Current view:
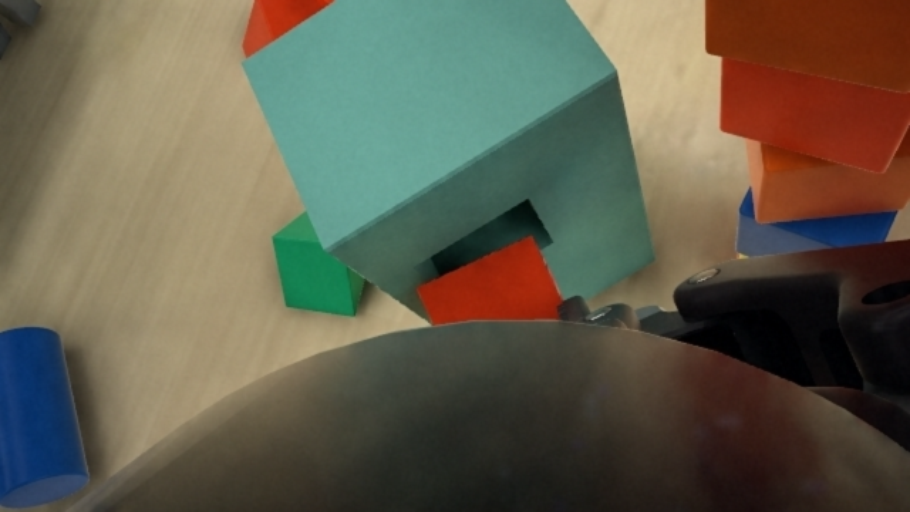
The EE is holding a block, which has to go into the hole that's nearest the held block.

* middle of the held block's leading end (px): [487, 280]
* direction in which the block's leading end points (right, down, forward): [-0.33, -0.85, 0.41]
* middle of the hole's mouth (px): [487, 254]
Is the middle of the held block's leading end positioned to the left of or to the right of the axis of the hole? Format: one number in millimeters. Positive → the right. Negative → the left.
-3.0
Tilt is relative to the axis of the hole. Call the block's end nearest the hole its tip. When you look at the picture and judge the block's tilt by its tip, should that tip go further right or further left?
The tip should go further left.
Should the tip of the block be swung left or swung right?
It should be swung left.
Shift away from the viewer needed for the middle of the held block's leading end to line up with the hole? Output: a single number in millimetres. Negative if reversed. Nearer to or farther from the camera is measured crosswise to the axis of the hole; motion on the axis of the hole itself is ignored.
-4.5
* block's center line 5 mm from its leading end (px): [495, 297]
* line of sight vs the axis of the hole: 66°
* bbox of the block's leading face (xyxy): [415, 234, 552, 319]
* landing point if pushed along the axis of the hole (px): [480, 266]
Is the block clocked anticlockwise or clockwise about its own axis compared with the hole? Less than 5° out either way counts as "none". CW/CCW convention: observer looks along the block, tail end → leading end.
none
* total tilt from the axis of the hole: 6°
